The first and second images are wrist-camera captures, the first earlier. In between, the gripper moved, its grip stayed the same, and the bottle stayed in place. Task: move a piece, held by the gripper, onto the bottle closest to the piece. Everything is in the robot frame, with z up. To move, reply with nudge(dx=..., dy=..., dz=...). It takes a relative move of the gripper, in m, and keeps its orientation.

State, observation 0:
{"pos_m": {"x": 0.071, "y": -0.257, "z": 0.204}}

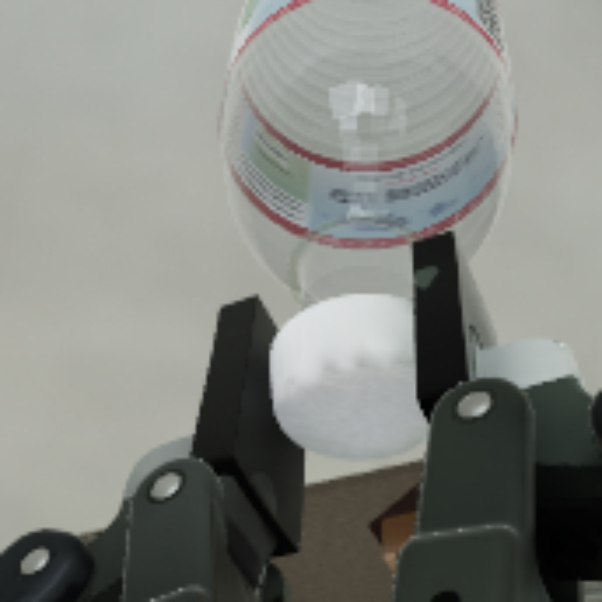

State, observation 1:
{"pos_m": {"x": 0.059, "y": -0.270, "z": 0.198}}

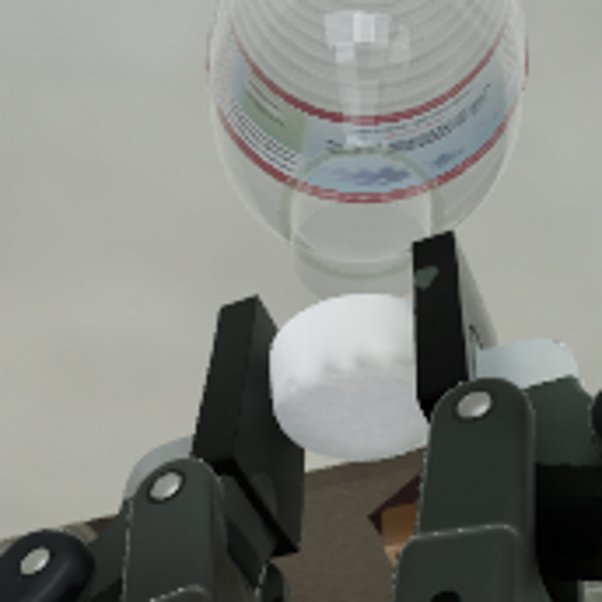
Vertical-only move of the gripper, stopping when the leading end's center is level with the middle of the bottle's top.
nudge(dx=0.000, dy=0.000, dz=-0.013)
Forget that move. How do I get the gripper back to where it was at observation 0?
nudge(dx=0.012, dy=0.013, dz=0.006)
